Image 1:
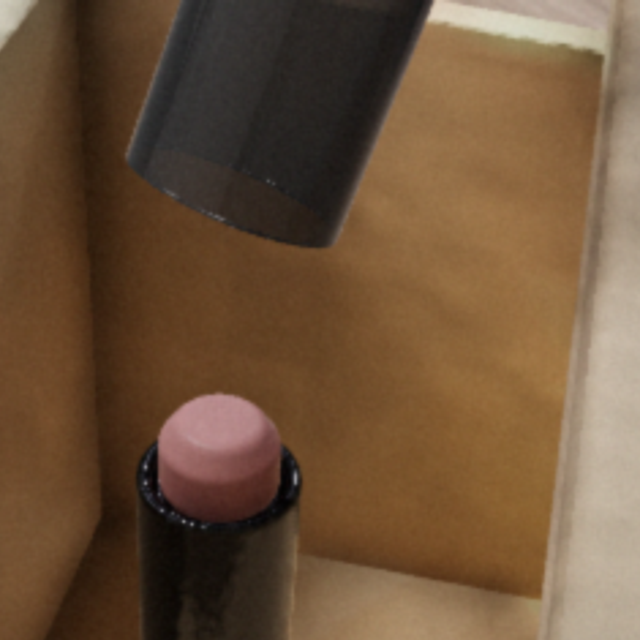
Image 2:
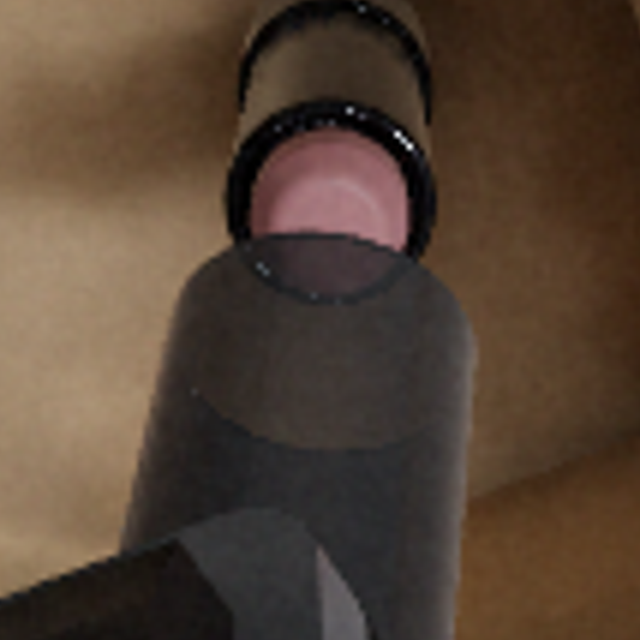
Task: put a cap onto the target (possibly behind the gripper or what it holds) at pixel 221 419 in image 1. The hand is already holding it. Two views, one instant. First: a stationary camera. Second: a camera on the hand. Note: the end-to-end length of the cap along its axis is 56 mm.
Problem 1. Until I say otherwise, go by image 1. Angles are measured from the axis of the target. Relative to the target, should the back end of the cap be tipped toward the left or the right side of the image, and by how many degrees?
Toward the left side, 17.9 degrees

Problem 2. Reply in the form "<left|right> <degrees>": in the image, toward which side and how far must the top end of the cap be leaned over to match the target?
left 17.9

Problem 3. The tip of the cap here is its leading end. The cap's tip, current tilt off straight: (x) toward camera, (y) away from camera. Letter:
x

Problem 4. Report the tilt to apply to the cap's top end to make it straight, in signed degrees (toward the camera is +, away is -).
+17.6°
